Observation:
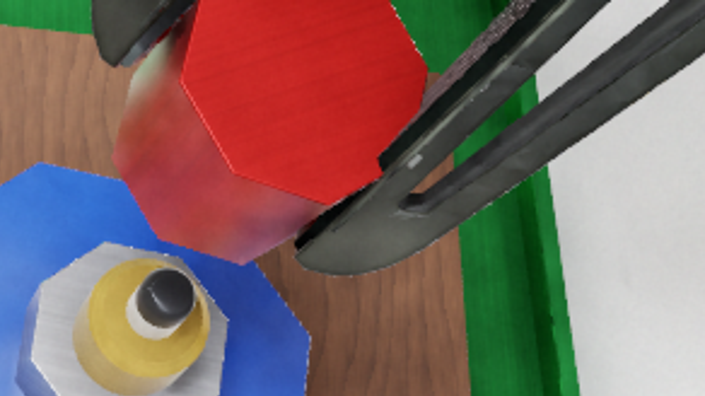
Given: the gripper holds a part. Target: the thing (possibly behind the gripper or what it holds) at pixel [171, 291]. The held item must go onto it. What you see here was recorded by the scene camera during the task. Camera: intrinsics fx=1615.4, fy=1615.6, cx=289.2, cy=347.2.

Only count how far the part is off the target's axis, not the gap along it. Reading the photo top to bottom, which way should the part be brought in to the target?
Toward the bottom

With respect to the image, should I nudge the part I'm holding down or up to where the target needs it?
down

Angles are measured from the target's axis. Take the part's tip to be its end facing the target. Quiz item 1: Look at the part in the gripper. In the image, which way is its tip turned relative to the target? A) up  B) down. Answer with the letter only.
A

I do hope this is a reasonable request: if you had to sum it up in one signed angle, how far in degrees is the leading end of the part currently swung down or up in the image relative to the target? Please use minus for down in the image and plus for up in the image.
+6°
